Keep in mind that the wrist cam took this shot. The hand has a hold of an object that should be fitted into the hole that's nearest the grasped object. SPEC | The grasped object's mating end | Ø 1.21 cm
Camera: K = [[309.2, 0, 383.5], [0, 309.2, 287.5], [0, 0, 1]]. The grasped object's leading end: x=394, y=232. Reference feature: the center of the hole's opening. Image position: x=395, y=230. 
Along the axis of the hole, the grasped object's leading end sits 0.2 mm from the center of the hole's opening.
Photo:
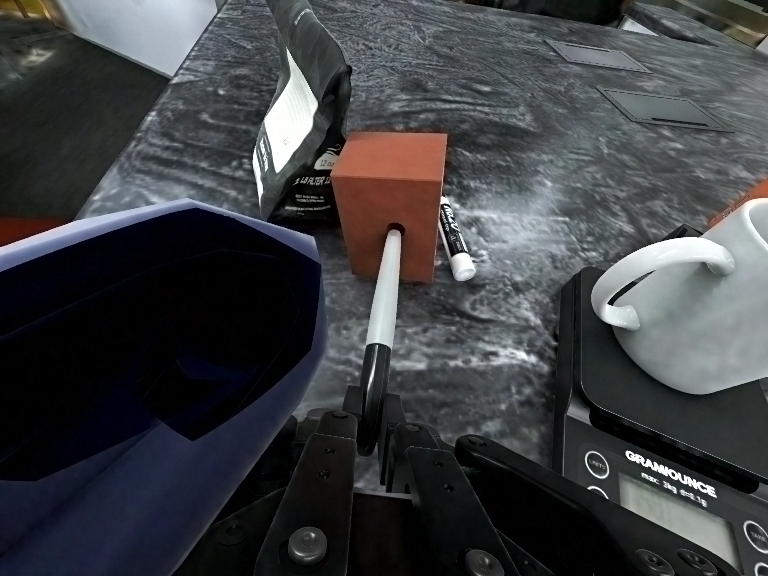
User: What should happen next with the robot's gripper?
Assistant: Tilt the object's back end 4 deg to the left, pivoting on its leading end. Move the object 1.8 mm toward the viewer. Then slide it straight in.
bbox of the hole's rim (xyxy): [386, 222, 405, 237]
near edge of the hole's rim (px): x=397, y=222
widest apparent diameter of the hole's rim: 20 px
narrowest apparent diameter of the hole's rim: 15 px
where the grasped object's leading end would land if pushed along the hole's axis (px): x=394, y=232
